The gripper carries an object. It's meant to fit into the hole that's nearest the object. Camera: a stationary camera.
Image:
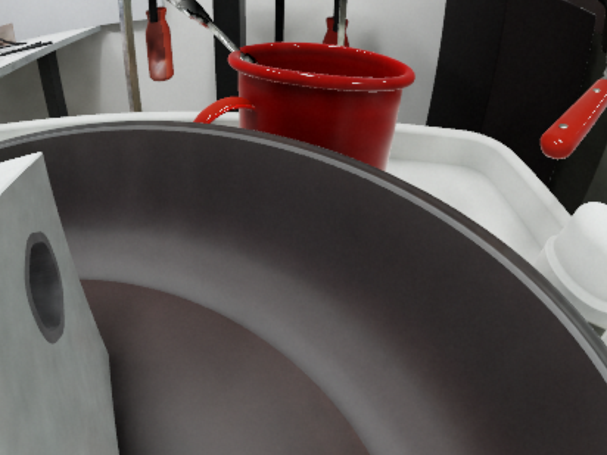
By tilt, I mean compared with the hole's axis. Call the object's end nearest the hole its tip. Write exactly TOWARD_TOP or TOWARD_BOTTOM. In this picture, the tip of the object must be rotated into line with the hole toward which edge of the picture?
TOWARD_TOP
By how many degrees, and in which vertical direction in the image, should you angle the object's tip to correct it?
20° up
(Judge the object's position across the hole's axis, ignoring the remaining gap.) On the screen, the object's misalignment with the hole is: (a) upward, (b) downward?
(a) upward
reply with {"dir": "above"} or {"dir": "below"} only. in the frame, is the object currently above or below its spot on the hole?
{"dir": "above"}
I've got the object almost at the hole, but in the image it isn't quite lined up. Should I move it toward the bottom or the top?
bottom
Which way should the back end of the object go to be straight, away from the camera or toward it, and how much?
Away from the camera, 13 degrees.
